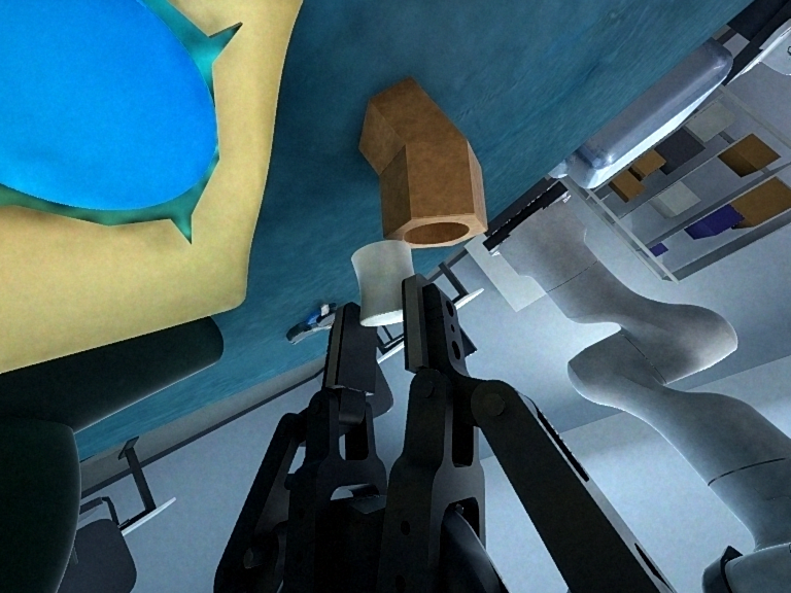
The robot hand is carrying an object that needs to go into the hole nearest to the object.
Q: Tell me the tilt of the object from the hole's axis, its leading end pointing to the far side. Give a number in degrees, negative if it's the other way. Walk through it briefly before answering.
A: If it were straight, the object would be seen about 75° from end-on
It's seen about 66° from end-on
Its tail end leans 75 - 66 = 9° to the near side, so its leading end points to the far side
=> 9

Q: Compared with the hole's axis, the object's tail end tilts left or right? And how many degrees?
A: 9 degrees right

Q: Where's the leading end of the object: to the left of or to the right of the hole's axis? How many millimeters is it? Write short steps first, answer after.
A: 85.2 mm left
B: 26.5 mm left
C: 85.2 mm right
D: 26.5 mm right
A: Leading end at x=381, y=255, hole at x=435, y=234
Gap along the axis ≈ 8.8 mm
Pushed straight in, it lands at x=380, y=237
Its miss has a component of 55.4 px left
Scale that way ≈ 2.09 px/mm
Offset = 55.4 / 2.09 = 26.5 mm
=> B
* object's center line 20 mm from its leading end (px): x=390, y=295
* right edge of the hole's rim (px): x=468, y=231
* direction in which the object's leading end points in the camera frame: [-0.21, -0.95, 0.25]
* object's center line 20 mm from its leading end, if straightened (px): x=384, y=297
